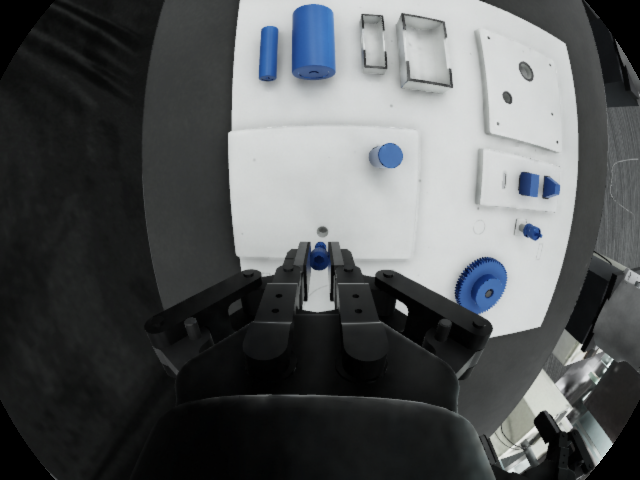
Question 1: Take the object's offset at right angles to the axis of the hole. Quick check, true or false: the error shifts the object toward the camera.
False
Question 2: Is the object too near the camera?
No
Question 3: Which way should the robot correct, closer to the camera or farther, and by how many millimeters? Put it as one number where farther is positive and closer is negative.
-6 mm
